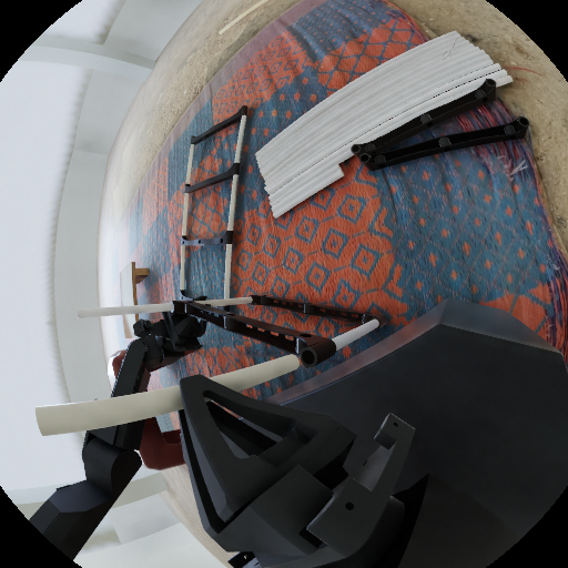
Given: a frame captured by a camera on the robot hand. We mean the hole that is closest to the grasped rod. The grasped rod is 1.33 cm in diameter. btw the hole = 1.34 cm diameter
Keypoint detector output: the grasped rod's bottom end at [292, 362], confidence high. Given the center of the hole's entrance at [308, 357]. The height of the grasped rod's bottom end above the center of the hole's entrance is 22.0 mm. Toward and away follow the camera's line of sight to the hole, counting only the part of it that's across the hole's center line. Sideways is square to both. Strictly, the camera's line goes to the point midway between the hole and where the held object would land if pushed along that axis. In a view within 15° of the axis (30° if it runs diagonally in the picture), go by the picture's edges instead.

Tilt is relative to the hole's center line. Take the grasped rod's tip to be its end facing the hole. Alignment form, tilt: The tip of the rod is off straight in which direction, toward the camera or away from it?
The tip is off straight by 3° away from the camera.
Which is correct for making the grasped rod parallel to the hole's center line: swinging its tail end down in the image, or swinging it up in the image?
down
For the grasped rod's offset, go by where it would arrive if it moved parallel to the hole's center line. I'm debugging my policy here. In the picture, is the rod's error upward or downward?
Upward
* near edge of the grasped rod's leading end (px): [298, 359]
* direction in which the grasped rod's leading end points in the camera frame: [0.63, 0.03, 0.78]
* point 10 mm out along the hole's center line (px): [301, 360]
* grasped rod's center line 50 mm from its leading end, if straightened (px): [245, 380]
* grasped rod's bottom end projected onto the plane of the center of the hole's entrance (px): [308, 355]
